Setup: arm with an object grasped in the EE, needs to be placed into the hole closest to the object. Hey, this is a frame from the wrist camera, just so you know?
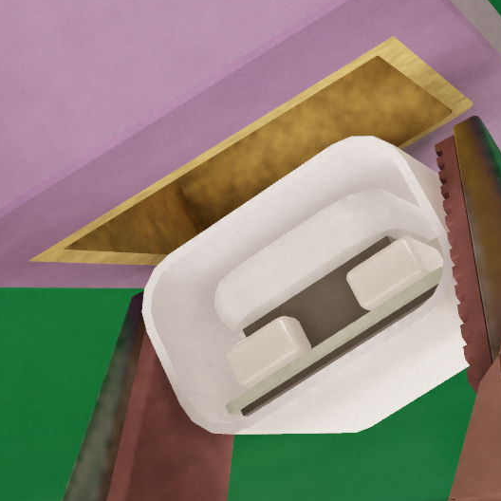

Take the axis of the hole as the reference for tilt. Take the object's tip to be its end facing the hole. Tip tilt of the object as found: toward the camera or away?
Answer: As found, the tip is tilted 9° away from the camera.
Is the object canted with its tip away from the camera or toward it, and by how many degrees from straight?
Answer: Tip away from the camera, 9°
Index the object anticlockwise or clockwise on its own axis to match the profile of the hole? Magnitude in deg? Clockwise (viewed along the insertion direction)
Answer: Clockwise, 2°
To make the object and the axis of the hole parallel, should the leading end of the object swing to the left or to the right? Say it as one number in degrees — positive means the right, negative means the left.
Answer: 0
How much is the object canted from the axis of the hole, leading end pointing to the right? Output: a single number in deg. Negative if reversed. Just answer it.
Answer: 0
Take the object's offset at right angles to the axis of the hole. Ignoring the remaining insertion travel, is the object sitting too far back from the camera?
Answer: Yes.
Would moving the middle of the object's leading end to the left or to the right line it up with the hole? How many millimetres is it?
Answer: Left, 0.7 mm
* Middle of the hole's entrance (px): [282, 172]
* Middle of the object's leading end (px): [316, 225]
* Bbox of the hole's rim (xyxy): [62, 55, 457, 258]
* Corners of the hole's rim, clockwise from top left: [62, 248], [377, 55], [457, 110], [212, 258]
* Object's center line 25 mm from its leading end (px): [390, 366]
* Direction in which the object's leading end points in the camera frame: [-0.47, -0.82, 0.33]
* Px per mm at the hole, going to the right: 6.9
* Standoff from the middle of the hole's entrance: 6.9 mm
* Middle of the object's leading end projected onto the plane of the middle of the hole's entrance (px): [295, 187]
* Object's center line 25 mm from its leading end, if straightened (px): [392, 369]
